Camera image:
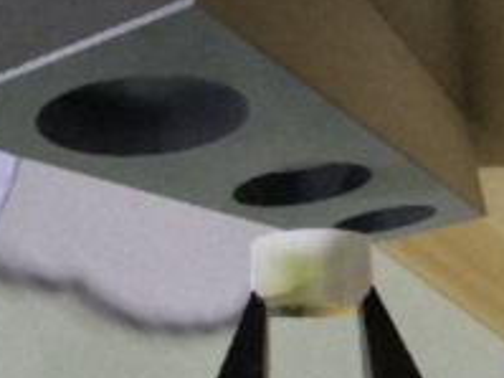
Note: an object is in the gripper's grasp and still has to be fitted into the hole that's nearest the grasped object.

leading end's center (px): (311, 243)
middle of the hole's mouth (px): (302, 186)
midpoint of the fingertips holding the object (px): (312, 284)
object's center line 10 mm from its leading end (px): (313, 305)
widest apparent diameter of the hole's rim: 142 px
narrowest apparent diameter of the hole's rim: 38 px
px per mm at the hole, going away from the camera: 1.6
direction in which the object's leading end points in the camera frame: [-0.04, -0.94, 0.35]
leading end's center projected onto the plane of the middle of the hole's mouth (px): (302, 187)
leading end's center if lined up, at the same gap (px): (311, 242)

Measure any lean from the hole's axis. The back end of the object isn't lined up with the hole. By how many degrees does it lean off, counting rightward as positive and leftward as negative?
-6.9°

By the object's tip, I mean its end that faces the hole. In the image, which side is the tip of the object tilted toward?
Right
